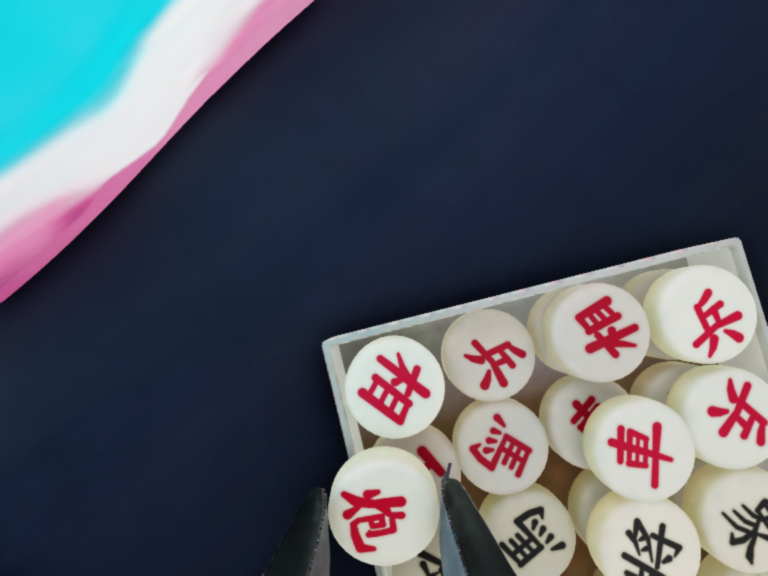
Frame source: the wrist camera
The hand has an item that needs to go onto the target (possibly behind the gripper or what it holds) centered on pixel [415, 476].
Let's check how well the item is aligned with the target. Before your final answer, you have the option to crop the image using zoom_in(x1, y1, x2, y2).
zoom_in(290, 326, 540, 576)
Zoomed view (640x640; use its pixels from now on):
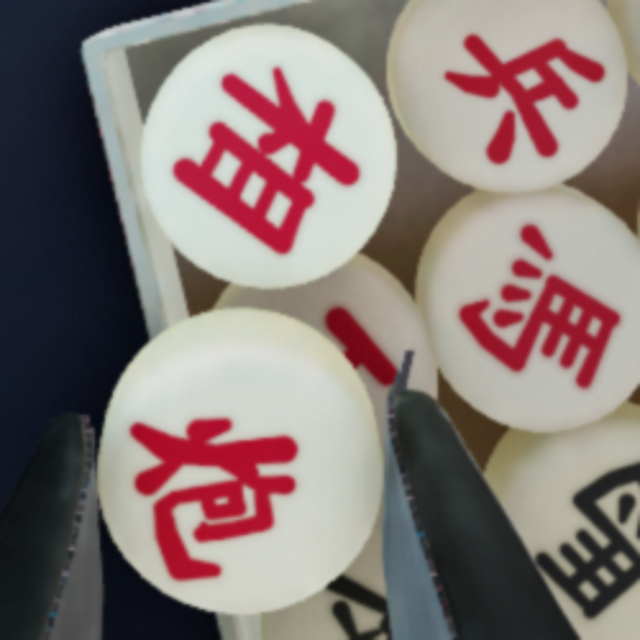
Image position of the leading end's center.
(240, 428)
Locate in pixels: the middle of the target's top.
(320, 384)
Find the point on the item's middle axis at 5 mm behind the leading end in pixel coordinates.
(240, 460)
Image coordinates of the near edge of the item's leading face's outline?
(227, 301)
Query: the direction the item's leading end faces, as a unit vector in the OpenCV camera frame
[0.00, -0.09, 1.00]
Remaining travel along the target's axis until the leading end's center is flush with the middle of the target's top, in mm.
10.3 mm
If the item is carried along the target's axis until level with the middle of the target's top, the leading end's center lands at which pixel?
(240, 387)
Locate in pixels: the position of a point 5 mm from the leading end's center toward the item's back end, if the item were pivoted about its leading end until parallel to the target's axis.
(240, 452)
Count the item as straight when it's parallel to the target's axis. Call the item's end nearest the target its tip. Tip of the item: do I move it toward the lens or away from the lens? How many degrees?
Away from the lens, 9°
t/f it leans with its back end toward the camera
false
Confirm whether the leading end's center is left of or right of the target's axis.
left
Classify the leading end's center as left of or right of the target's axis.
left
